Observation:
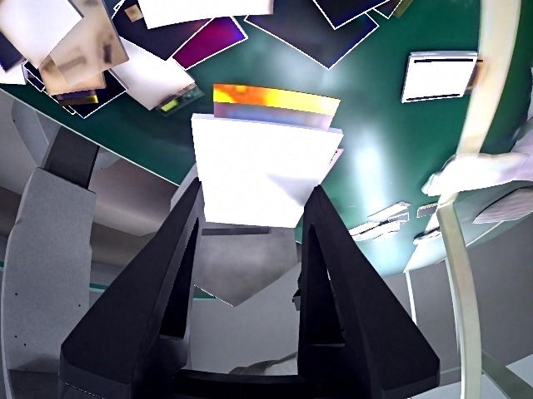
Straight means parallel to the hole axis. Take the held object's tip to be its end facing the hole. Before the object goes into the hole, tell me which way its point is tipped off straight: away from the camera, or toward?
Toward

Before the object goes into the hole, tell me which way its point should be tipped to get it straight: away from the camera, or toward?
Away

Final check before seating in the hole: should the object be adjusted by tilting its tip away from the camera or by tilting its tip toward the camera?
It should be adjusted by tilting its tip 7° away from the camera.

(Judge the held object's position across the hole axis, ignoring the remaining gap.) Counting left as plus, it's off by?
-9 mm

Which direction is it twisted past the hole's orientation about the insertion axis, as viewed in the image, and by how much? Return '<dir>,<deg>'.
clockwise,6

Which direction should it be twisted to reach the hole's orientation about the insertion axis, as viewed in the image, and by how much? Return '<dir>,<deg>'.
counterclockwise,6
